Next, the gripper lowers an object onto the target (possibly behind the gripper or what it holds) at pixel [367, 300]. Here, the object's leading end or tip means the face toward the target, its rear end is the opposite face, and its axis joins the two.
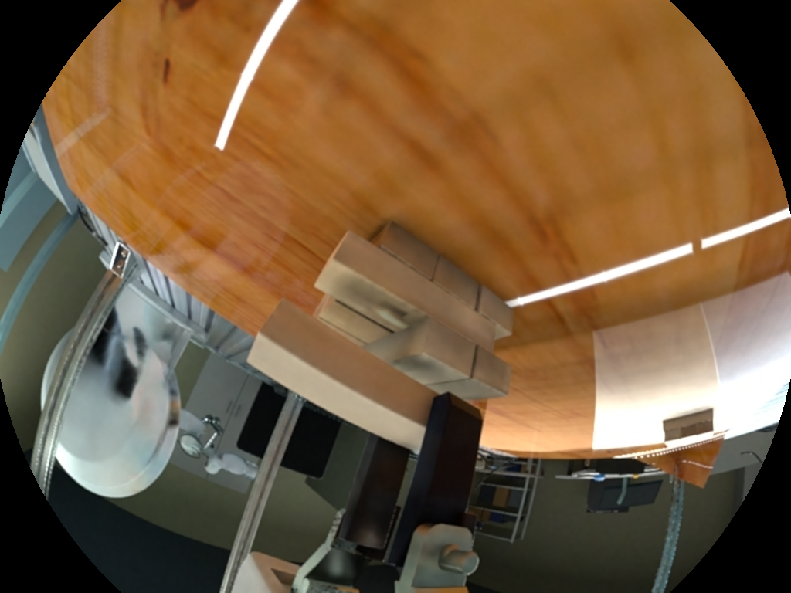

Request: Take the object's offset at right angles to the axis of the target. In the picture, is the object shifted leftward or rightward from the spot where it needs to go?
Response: It's shifted rightward.
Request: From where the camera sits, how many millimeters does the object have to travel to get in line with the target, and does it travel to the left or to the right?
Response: 9.1 mm, to the left
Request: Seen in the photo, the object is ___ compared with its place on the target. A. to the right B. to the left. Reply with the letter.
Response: A
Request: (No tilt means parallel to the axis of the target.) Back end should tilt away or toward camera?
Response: away
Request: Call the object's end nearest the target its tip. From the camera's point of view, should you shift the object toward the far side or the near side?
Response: The near side
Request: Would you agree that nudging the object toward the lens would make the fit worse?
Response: No
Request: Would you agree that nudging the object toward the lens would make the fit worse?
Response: No
